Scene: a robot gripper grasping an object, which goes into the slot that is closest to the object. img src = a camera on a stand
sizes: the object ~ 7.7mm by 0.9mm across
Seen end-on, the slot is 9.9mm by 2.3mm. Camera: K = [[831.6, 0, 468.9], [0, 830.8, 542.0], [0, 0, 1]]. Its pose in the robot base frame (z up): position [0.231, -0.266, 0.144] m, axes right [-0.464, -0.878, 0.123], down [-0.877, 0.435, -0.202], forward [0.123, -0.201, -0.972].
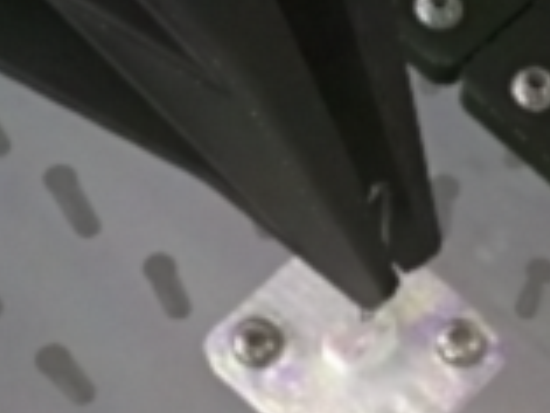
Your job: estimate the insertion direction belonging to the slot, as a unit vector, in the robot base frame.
[0.00, 0.00, -1.00]

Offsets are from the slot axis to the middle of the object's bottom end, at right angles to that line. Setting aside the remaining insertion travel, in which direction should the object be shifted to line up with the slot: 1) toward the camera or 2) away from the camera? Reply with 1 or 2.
1
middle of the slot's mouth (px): [359, 328]

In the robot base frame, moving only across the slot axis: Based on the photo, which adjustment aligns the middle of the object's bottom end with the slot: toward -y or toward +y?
+y

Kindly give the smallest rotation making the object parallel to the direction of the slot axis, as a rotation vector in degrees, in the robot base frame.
[1, 0, 0]
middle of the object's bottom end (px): [374, 313]
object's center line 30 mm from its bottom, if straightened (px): [377, 207]
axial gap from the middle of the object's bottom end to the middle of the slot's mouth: 1.9 mm

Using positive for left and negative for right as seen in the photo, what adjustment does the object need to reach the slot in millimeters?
+2.6 mm

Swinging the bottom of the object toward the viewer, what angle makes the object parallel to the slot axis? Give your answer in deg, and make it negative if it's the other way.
1
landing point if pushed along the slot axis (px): [374, 318]
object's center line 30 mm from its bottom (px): [375, 209]
